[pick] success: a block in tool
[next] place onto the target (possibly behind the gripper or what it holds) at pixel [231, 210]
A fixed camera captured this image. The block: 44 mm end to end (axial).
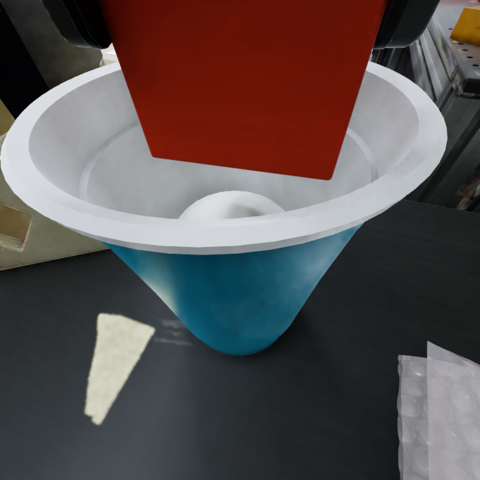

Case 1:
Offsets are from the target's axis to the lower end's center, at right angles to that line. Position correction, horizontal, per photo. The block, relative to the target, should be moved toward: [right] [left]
Left
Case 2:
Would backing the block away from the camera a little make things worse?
Yes
